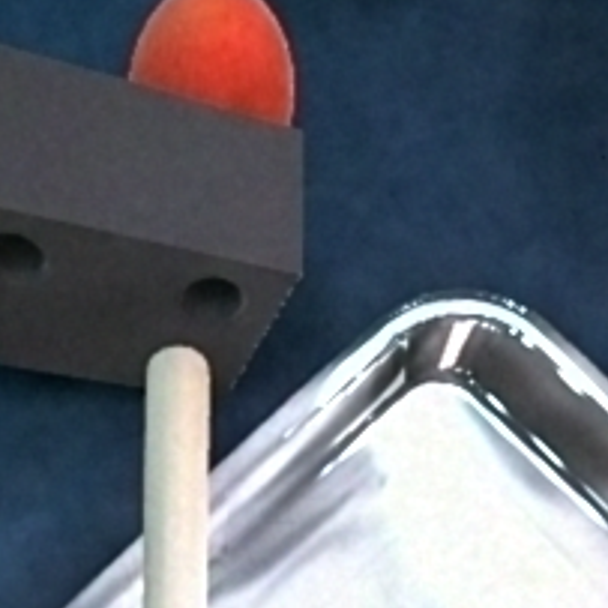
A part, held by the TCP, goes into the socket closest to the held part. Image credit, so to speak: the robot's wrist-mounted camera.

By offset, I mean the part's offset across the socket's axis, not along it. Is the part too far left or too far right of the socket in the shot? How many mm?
Left, 9 mm
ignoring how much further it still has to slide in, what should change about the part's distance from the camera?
make it farther
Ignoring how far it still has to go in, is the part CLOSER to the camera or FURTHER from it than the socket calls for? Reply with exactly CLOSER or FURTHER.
CLOSER
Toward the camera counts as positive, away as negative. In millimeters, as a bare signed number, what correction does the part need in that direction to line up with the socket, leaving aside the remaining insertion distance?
-8
